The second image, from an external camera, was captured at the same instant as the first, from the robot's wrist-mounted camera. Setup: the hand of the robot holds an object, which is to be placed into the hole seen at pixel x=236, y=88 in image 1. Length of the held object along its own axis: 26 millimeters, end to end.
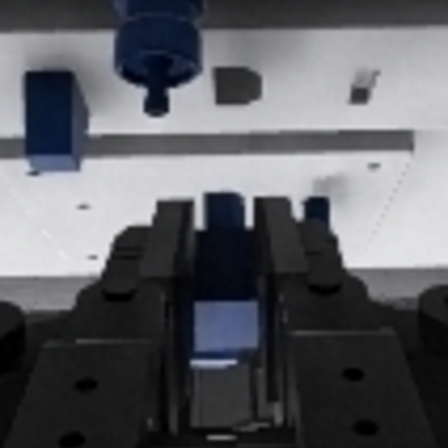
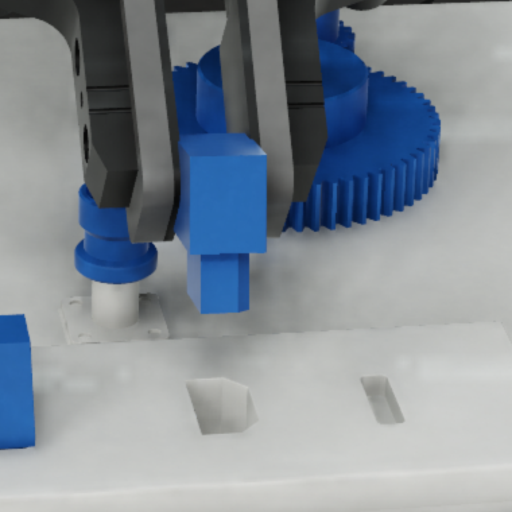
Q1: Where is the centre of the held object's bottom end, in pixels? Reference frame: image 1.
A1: (224, 212)
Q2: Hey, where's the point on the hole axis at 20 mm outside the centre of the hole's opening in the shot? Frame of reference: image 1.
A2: (237, 176)
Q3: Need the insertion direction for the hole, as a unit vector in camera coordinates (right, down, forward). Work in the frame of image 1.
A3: [-0.03, -0.91, 0.41]
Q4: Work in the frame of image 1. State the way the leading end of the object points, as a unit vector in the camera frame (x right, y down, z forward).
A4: [-0.06, -0.77, 0.64]
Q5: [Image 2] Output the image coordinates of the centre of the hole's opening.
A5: (222, 405)
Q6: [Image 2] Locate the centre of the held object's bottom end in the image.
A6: (218, 302)
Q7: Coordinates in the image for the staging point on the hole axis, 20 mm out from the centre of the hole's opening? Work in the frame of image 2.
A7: (226, 299)
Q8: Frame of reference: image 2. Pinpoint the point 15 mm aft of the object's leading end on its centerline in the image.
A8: (218, 210)
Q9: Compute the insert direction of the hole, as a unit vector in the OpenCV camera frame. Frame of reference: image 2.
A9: [-0.05, 0.91, 0.42]
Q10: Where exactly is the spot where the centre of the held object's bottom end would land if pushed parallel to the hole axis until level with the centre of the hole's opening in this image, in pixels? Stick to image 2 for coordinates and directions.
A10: (214, 435)
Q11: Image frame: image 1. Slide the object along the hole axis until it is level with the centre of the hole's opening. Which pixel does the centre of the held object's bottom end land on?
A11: (223, 107)
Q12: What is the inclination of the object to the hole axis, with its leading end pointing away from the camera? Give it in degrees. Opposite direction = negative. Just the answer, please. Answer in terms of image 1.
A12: +15
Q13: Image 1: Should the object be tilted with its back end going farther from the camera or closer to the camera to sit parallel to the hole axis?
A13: Farther
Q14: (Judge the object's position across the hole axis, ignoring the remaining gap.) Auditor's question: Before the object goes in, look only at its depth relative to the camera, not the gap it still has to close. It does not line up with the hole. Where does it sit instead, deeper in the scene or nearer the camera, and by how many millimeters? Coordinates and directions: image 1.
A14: Deeper in the scene, 10 mm
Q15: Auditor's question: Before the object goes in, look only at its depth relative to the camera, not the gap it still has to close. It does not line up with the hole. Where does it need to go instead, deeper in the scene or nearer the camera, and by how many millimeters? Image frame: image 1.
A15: Nearer the camera, 10 mm
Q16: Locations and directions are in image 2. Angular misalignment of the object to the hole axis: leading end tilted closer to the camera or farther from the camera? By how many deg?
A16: 15° closer
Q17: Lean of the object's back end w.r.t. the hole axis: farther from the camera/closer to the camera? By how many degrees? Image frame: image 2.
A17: 15° farther
